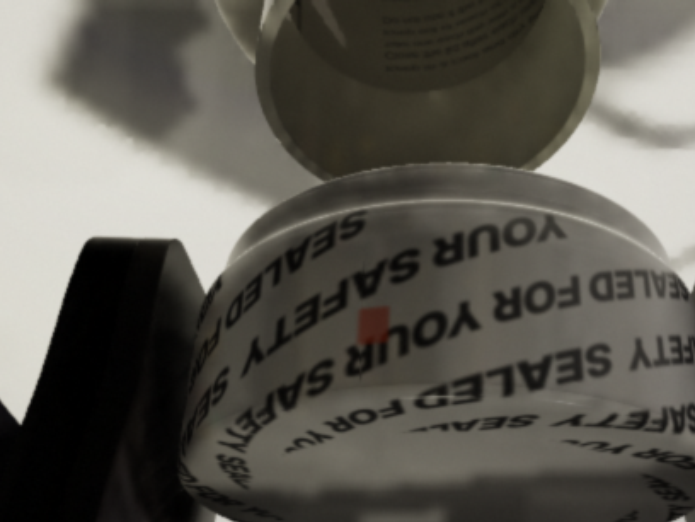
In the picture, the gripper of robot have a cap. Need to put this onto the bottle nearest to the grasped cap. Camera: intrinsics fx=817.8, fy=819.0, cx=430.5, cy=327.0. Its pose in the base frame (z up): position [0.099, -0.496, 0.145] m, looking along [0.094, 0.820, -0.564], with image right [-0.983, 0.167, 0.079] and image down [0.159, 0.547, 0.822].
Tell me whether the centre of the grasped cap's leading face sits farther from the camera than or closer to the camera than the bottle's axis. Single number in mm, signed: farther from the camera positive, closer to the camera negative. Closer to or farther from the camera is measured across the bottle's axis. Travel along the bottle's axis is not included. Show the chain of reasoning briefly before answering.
Leading end at (447, 299), bottle at (429, 88)
Gap along the axis ≈ 21.7 mm
Pushed straight on, it lands at (428, 125)
Its miss has a component of 36.8 px farther from the camera
Scale that way ≈ 8.05 px/mm
Offset = 36.8 / 8.05 = 4.6 mm
Answer: 4.6
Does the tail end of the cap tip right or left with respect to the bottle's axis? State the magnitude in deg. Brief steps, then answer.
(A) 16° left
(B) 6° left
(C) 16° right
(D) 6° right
Leading end at (447, 299)
10 mm back along its center line: (447, 409)
If it were straight, that would be at (459, 402)
The difference has a component of 12.8 px left
At about 12.7 px/mm, that's 12.8 / 12.7 = 1.0 mm
Its tail end leans asin(1.0 / 10) = 6° that way, so its leading end points right
Answer: B
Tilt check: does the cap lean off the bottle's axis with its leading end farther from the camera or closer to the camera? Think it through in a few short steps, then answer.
Leading end at (447, 299)
10 mm back along its center line: (447, 409)
If it were straight, that would be at (459, 402)
The difference has a component of 6.8 px farther from the camera
At about 6.14 px/mm, that's 6.8 / 6.14 = 1.1 mm
Its tail end leans asin(1.1 / 10) = 6° that way, so its leading end points closer to the camera
Answer: Closer
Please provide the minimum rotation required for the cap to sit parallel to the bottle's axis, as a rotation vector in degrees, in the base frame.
[6, -6, 0]
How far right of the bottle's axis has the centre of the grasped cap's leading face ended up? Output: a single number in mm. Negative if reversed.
-0.6
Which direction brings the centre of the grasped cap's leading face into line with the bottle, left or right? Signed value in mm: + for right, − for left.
0.6
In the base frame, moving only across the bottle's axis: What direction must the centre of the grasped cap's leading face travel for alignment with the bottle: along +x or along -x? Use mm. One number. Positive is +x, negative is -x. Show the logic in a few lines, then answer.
Move right ≈ 0.6 mm, along [-1.00, 0.08, 0.00]
Move farther from the camera ≈ -4.6 mm, along [0.08, 1.00, 0.00]
x: 0.6 × -1.0 + -4.6 × 0.08 = -1.0 mm
Answer: -1.0
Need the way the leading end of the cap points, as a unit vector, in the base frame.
[-0.11, -0.10, -0.99]
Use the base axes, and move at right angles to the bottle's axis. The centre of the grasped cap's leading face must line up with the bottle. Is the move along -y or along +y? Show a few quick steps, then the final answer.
Move right ≈ 0.6 mm, along [-1.00, 0.08, 0.00]
Move farther from the camera ≈ -4.6 mm, along [0.08, 1.00, 0.00]
y: 0.6 × 0.08 + -4.6 × 1.0 = -4.6 mm
Answer: -y
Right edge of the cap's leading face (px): (670, 293)
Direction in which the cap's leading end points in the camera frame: [0.01, -0.89, 0.46]
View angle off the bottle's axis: 39°
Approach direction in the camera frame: [-0.08, -0.82, 0.56]
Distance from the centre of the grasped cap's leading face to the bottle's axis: 4.6 mm
